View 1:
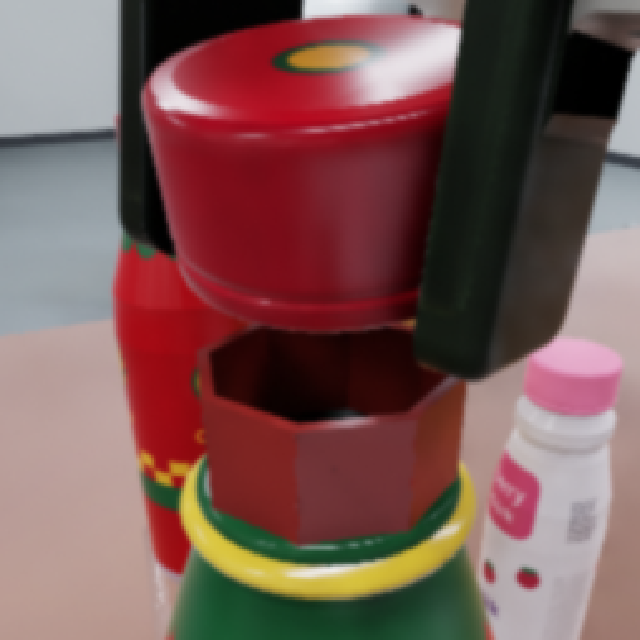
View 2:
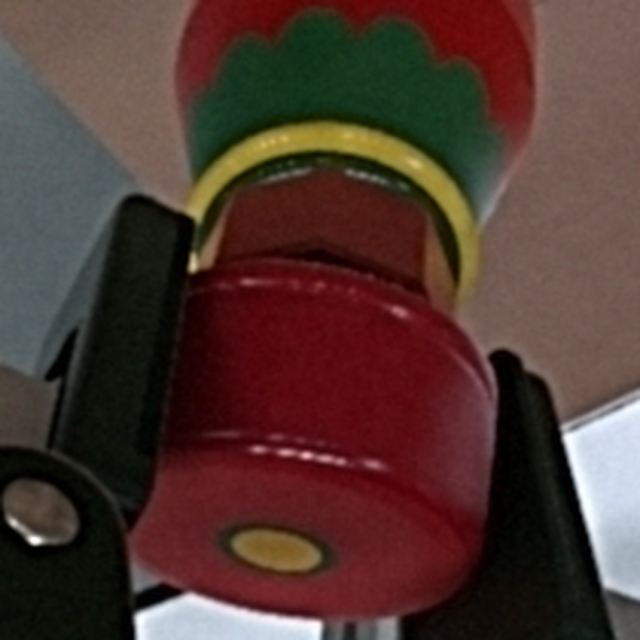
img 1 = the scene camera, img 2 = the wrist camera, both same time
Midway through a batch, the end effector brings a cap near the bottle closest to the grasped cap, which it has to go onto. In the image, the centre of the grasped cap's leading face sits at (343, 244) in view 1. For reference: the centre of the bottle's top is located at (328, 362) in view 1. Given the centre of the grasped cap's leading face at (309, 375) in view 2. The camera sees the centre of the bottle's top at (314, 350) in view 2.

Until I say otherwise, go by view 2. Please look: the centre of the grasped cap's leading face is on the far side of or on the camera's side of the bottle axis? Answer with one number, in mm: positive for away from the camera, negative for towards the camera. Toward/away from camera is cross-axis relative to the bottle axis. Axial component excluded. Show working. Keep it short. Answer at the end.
View 2: leading end at (309, 375), bottle at (314, 350)
View 1: leading end at (343, 244), bottle at (328, 362)
Let g be the gap along the axis, d the offset away from view 2's camera, and s the offset to the right in view 2
s ≈ -0.1 mm
In view 2 it looks 2.5 mm out along the axis: 0.68 g + 0.74 d = 2.5
In view 1 it looks 13.0 mm out along the axis: 0.9 g - 0.41 d - 0.12 s = 13.0
Solving: g = 11.3 mm, d = -7.0 mm
Answer: -7.0
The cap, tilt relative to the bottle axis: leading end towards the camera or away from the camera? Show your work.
Leading end at (309, 375)
10 mm back along its center line: (292, 464)
If it were straight, that would be at (297, 451)
The difference has a component of 15.5 px away from the camera
At about 7.29 px/mm, that's 15.5 / 7.29 = 2.1 mm
Its tail end leans asin(2.1 / 10) = 12° that way, so its leading end points towards the camera
Answer: Towards
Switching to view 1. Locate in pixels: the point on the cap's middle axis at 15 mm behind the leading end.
(332, 101)
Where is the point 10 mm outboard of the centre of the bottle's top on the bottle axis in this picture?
(327, 274)
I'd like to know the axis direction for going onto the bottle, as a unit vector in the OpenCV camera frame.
[-0.01, 0.86, 0.51]
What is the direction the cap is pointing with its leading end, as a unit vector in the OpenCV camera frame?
[0.07, 0.74, 0.67]
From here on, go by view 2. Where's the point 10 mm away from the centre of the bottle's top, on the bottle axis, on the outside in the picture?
(303, 415)
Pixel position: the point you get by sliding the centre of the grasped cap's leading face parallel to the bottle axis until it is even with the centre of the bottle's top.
(320, 302)
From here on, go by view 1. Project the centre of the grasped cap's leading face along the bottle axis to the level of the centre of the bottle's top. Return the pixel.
(343, 338)
